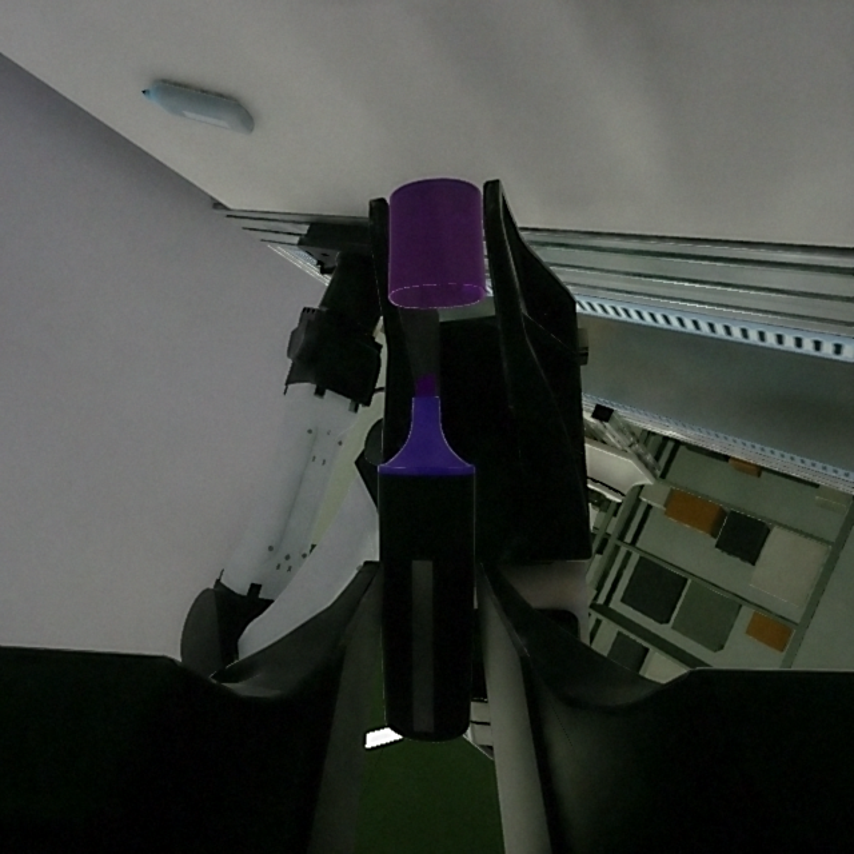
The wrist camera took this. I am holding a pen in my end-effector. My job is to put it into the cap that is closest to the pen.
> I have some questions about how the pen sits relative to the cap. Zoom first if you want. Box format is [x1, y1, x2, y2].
[310, 210, 600, 500]
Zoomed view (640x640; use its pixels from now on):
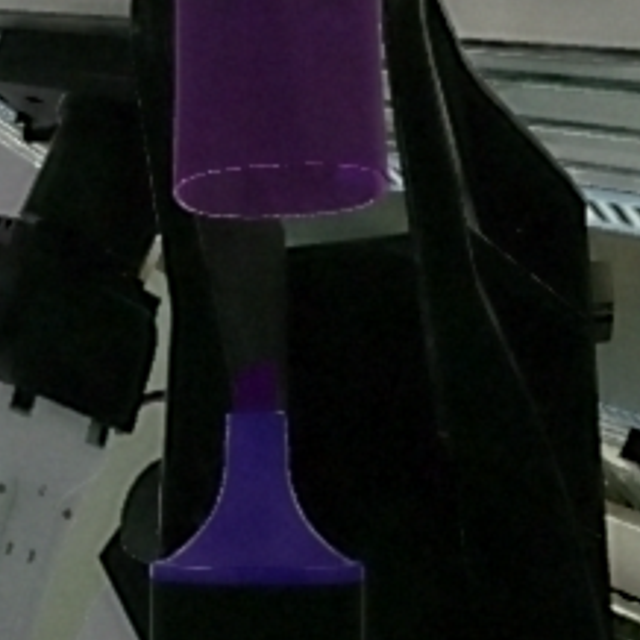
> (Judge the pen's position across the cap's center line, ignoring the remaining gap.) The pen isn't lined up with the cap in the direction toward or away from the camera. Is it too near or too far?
Too far
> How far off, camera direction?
7 mm too far from the camera.
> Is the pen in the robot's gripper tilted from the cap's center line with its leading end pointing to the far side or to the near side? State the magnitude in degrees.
near side, 10°
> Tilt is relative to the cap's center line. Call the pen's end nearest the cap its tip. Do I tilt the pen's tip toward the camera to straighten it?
No.
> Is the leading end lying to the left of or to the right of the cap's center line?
left
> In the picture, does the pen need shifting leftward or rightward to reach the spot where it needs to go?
It needs shifting rightward.
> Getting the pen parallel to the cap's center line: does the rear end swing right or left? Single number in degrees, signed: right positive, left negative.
+1
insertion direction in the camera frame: [-0.02, -0.99, 0.16]
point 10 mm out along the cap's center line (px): [282, 268]
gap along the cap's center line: 20 mm
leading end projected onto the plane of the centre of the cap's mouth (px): [254, 214]
